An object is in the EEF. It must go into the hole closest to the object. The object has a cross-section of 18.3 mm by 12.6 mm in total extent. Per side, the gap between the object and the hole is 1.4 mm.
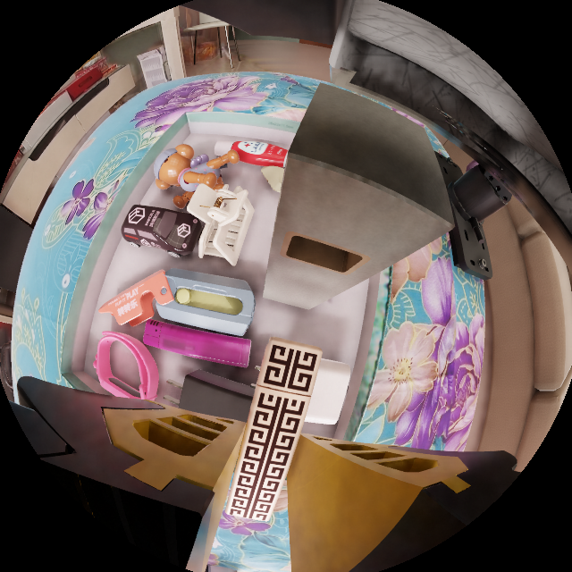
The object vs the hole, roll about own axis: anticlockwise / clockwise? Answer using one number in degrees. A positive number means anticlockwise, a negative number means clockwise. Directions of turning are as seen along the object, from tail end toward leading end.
3
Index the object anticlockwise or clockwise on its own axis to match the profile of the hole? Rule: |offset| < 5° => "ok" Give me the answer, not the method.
ok
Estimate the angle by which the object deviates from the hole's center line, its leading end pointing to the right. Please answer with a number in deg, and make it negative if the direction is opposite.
0
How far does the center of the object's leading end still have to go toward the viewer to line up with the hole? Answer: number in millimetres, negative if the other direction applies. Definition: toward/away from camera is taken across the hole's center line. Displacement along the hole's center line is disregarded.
15
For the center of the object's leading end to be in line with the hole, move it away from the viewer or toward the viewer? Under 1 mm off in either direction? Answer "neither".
Toward
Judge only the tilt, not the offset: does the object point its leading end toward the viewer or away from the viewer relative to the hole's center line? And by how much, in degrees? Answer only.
0°
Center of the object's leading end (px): [295, 341]
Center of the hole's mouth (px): [322, 256]
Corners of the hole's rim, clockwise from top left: [293, 234], [364, 257], [343, 273], [285, 255]
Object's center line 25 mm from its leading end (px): [278, 408]
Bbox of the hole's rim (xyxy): [285, 234, 364, 273]
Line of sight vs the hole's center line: 65°
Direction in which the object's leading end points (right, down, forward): [0.24, -0.94, 0.25]
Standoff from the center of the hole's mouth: 26 mm
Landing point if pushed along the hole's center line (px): [311, 271]
